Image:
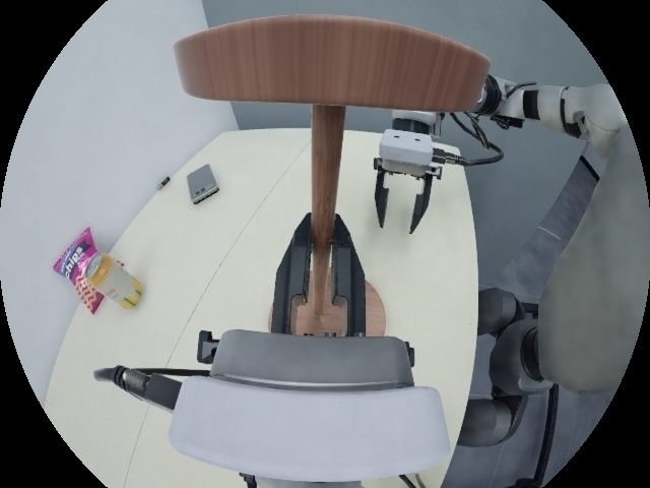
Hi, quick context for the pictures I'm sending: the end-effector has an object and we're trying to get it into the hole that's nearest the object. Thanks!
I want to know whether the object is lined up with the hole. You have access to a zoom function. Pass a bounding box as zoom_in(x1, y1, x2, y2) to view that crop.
zoom_in(260, 240, 370, 350)
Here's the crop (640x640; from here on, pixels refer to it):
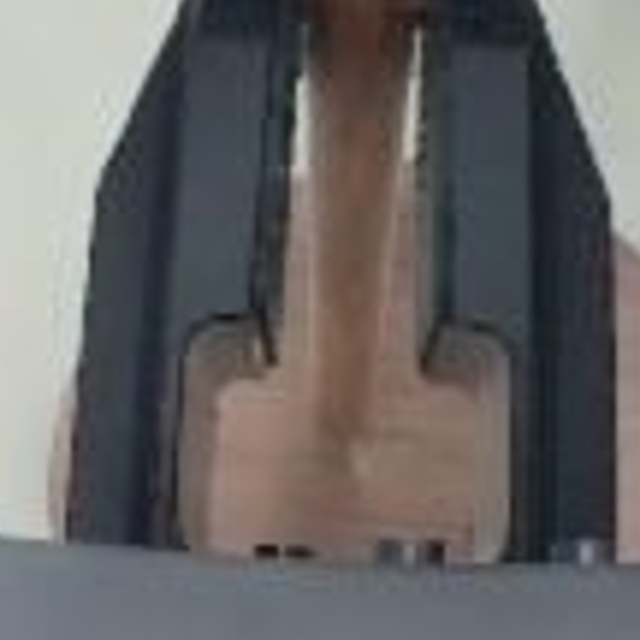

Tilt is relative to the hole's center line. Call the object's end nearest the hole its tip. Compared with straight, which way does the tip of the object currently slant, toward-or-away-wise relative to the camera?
Away from the camera

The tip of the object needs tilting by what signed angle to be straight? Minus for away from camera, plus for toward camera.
+6°

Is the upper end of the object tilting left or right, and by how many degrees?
Right, 7 degrees

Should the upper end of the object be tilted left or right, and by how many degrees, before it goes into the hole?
Left, 7 degrees

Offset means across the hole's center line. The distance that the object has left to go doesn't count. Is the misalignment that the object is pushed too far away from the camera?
Yes
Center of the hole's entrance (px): (382, 456)
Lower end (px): (342, 414)
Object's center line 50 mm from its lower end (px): (346, 325)
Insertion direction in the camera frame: [0.11, 0.60, 0.79]
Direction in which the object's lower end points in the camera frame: [-0.04, 0.56, 0.83]

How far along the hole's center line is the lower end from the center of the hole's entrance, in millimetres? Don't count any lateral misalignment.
Can't tell exactly at this size: about 14 to 42 mm. A closer look would settle it.
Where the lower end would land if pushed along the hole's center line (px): (353, 442)
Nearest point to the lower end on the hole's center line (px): (373, 429)
